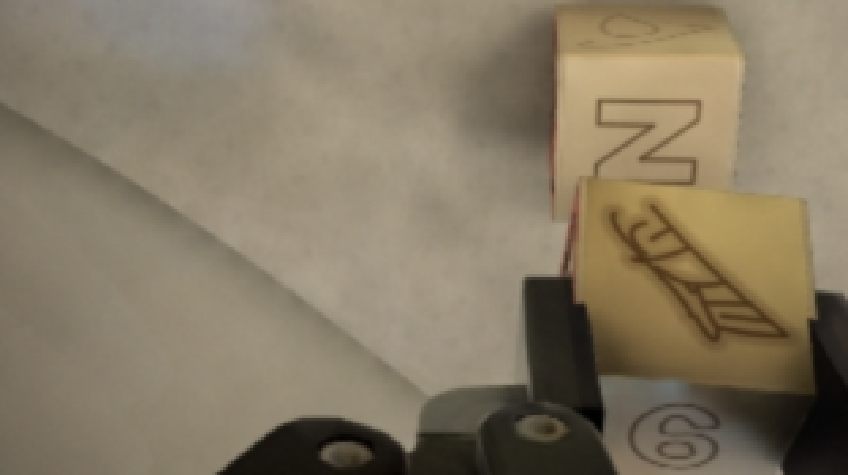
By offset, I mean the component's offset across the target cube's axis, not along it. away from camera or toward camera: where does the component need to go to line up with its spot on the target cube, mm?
toward camera, 2 mm

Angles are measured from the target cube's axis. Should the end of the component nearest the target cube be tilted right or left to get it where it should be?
left

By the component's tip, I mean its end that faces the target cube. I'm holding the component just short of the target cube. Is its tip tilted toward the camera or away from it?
Toward the camera.

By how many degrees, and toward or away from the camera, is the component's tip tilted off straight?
26 degrees, toward the camera.

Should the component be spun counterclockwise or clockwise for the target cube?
Counterclockwise

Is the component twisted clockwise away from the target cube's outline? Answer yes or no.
Yes
